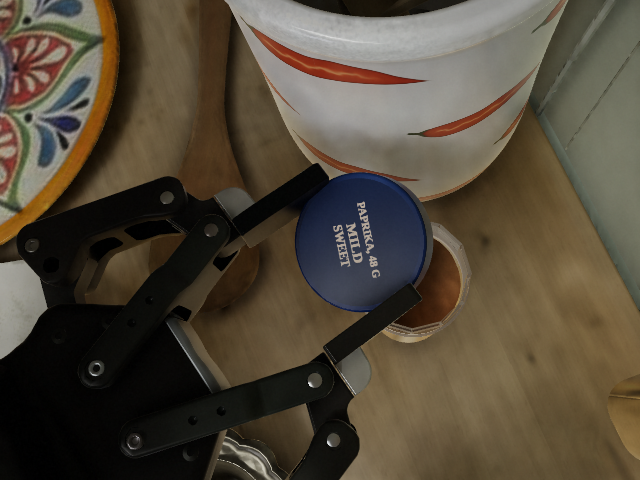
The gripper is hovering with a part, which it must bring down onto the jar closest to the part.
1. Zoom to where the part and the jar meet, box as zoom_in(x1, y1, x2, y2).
zoom_in(160, 70, 500, 410)
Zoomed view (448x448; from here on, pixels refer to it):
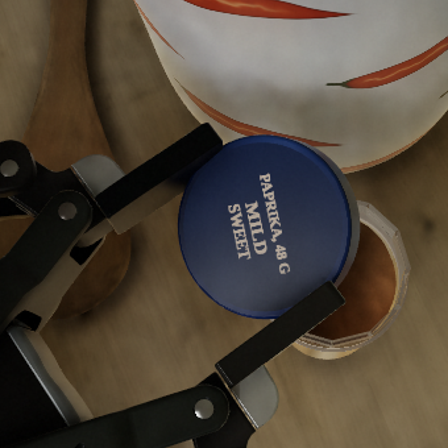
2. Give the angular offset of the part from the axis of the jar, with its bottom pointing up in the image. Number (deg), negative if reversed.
+14
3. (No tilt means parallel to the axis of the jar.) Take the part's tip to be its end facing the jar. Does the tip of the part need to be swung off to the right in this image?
No.
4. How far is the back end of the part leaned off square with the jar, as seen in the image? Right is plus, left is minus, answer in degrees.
-13°
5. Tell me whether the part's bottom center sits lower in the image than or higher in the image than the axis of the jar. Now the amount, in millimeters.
higher, 11.0 mm
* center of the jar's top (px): (332, 267)
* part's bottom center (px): (272, 225)
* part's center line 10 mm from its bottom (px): (262, 226)
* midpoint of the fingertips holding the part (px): (280, 213)
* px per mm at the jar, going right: 3.5
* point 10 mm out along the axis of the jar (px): (332, 261)
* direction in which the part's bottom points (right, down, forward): [0.36, -0.02, 0.93]
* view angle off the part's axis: 16 degrees
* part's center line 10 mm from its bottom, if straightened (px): (270, 217)
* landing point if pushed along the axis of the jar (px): (274, 232)
